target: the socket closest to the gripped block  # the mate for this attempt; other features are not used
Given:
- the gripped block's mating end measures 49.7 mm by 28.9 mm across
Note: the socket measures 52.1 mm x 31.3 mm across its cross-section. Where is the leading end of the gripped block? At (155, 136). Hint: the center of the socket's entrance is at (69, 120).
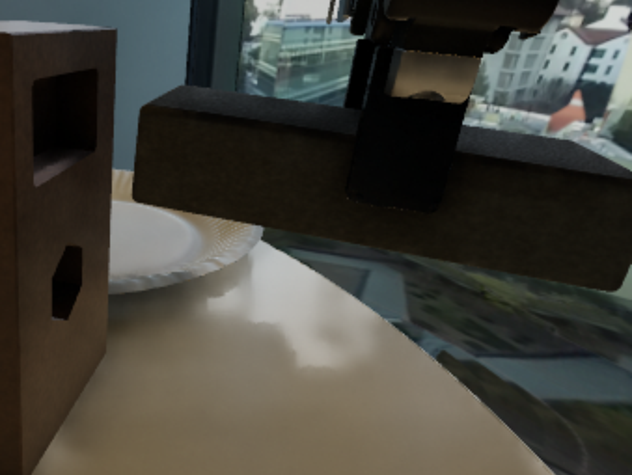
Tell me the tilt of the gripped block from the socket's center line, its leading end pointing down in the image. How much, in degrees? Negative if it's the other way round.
-2.9

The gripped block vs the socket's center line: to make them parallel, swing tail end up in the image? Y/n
Yes

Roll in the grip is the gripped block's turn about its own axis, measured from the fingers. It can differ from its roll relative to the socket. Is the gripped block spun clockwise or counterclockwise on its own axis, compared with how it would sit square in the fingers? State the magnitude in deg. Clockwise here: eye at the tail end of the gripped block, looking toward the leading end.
Counterclockwise, 0.9°

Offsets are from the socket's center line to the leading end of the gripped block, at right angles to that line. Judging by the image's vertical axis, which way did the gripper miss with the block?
Down

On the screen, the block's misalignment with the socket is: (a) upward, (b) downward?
(b) downward

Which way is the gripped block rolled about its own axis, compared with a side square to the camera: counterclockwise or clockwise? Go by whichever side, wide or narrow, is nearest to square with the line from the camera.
Counterclockwise

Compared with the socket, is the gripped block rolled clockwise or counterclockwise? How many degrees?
Counterclockwise, 1.0°
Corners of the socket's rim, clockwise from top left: (31, 80), (98, 65), (96, 150), (33, 189)
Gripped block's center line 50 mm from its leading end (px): (316, 163)
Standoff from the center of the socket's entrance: 29 mm
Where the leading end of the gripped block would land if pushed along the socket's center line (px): (70, 127)
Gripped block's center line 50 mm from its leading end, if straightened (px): (318, 154)
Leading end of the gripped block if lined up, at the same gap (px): (154, 130)
